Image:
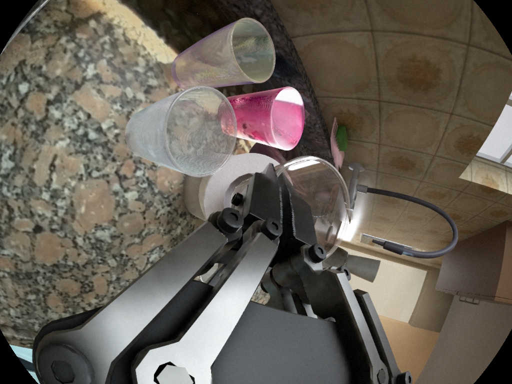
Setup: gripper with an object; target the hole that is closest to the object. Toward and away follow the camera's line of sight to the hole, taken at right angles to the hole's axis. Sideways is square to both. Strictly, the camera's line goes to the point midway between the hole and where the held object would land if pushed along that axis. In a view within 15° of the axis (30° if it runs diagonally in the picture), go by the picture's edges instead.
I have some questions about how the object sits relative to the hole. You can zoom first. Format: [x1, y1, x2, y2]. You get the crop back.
[200, 120, 350, 270]
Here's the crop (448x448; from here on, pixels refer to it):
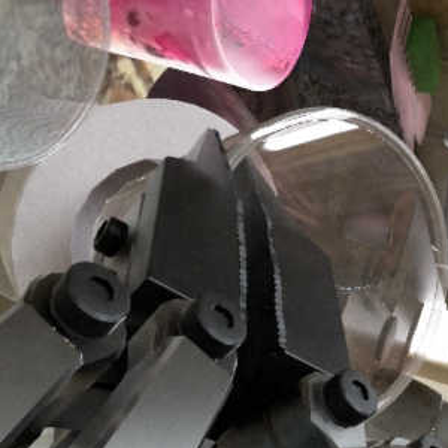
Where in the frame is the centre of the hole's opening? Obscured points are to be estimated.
(156, 246)
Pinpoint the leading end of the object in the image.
(161, 250)
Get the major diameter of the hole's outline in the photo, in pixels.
175
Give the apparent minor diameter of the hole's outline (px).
160
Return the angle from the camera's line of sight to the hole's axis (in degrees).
21.7
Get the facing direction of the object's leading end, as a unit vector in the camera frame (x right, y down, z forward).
[-0.38, 0.00, 0.93]
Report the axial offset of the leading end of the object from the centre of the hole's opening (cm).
0.4
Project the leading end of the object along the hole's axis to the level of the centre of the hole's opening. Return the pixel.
(157, 248)
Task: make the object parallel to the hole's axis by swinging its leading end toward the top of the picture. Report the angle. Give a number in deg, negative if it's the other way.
6.9
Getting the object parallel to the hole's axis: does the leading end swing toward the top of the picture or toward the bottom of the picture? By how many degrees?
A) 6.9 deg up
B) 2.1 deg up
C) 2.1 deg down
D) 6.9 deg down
A
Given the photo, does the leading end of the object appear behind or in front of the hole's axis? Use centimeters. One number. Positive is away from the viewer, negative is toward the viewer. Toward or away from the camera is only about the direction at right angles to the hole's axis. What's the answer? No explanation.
0.0
